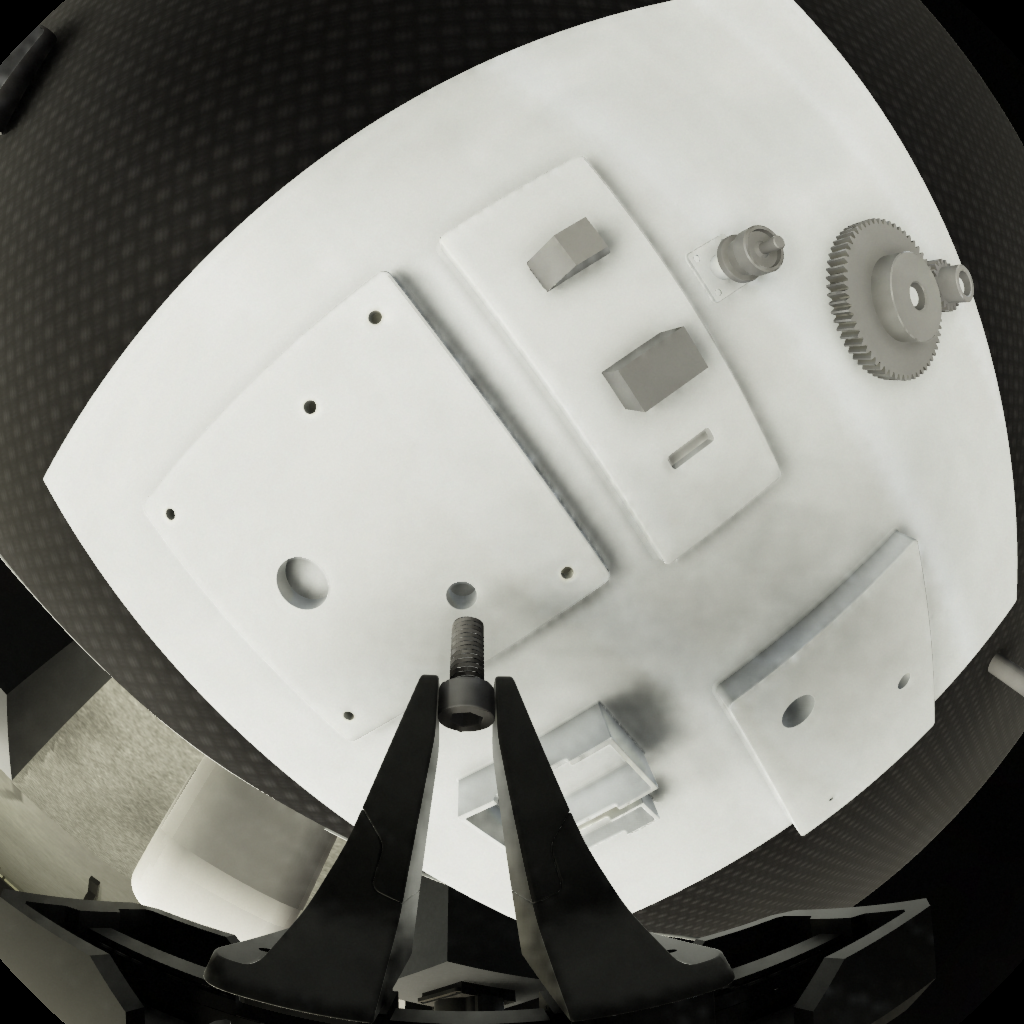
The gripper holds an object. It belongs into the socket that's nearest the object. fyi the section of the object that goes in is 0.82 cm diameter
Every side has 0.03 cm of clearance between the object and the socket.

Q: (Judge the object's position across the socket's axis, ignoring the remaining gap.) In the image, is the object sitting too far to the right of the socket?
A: Yes

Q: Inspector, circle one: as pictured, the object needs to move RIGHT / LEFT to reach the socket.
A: Left

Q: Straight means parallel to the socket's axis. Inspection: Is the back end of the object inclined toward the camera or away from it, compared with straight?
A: The back end is inclined 22° away from the camera.
